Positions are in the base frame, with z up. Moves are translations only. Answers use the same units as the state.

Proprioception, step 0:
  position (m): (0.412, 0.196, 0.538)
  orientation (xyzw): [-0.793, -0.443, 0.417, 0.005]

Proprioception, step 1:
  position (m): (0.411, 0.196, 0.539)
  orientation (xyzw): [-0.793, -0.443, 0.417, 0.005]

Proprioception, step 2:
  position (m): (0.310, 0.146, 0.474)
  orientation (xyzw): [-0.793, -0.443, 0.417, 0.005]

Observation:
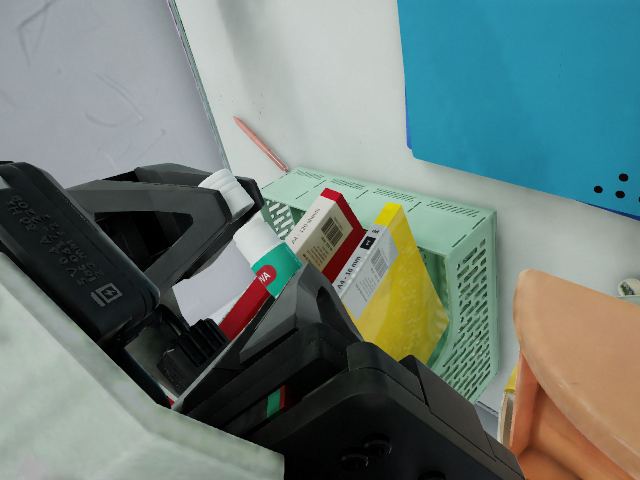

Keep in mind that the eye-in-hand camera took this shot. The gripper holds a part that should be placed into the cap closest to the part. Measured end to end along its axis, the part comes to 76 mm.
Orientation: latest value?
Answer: [-0.793, -0.443, 0.417, 0.005]
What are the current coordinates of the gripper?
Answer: (0.310, 0.146, 0.474)
